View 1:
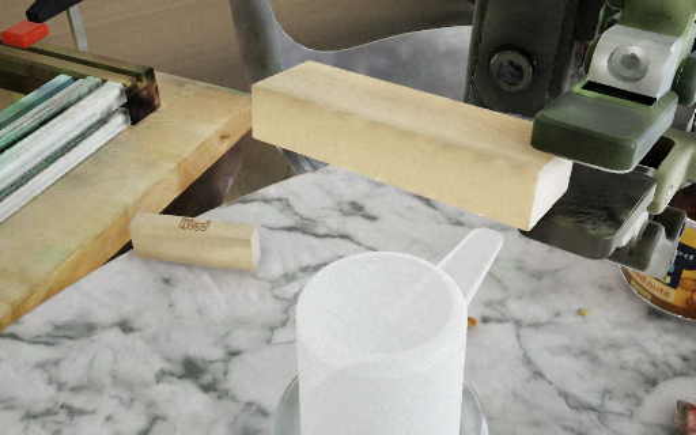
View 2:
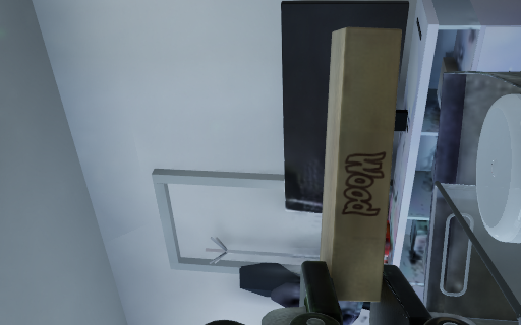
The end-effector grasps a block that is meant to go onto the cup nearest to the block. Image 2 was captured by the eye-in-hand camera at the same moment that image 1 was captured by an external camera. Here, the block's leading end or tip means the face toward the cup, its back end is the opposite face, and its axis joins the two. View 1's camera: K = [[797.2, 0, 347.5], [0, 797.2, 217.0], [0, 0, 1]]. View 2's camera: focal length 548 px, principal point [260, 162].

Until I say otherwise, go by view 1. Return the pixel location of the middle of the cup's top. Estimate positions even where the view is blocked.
[381, 301]
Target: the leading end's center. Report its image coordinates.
[403, 163]
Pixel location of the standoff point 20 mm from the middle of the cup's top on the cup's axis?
[381, 241]
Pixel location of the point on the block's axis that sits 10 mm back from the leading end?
[407, 125]
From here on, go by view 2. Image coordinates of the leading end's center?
[380, 163]
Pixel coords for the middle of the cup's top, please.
[492, 167]
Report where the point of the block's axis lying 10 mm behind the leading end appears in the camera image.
[346, 162]
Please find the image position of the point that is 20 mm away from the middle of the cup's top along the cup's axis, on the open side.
[424, 164]
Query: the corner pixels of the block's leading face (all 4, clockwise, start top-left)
[379, 33], [402, 28], [381, 302], [363, 269]
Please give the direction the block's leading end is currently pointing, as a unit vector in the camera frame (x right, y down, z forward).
[1.00, 0.03, 0.03]
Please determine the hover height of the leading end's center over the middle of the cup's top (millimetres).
34.4
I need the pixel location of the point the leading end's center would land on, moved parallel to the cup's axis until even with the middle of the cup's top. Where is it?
[506, 169]
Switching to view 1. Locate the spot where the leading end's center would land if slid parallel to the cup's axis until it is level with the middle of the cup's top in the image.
[400, 268]
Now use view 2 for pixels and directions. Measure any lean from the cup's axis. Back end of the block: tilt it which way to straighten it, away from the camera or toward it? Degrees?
Away from the camera, 9°
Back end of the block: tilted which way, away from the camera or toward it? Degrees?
Toward the camera, 9°
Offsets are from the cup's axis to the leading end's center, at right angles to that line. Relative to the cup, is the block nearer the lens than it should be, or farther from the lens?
Nearer
